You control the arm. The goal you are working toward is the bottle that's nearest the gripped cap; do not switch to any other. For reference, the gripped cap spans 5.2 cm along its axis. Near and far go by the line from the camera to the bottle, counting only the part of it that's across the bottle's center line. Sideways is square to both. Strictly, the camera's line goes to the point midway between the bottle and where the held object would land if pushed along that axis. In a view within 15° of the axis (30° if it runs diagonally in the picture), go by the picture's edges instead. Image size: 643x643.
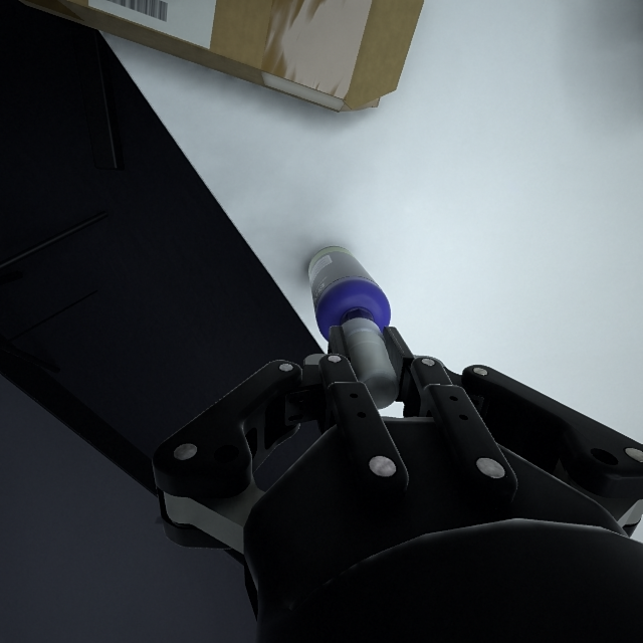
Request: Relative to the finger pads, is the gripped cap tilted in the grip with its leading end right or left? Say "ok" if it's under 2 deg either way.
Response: ok

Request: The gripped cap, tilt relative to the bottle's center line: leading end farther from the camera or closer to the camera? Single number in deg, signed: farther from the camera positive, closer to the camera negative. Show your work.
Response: If it were straight, the gripped cap would be seen about 27° from end-on
It's seen about 26° from end-on
Its rear end leans 27 - 26 = 1° closer to the camera, so its leading end points farther from the camera
=> 1

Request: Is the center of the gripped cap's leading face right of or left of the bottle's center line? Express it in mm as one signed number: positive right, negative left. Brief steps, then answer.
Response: Leading end at (358, 339), bottle at (360, 330)
Gap along the axis ≈ 16.6 mm
Pushed straight on, it lands at (353, 326)
Its miss has a component of 5.0 px left
Scale that way ≈ 1.7 px/mm
Offset = 5.0 / 1.7 = 2.9 mm
=> -2.9

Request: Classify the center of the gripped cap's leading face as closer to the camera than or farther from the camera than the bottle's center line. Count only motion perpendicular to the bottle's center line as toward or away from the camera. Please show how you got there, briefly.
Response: Leading end at (358, 339), bottle at (360, 330)
Gap along the axis ≈ 16.6 mm
Pushed straight on, it lands at (353, 326)
Its miss has a component of 6.2 px closer to the camera
Scale that way ≈ 1.53 px/mm
Offset = 6.2 / 1.53 = 4.1 mm
=> closer

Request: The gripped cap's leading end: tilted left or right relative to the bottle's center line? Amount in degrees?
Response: 1 deg right

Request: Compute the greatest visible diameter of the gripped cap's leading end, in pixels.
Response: 46

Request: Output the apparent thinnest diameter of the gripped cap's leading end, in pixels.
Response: 41

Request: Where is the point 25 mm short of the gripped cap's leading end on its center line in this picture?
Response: (366, 360)

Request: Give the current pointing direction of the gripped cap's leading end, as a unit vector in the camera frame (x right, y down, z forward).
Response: [-0.05, -0.37, 0.93]
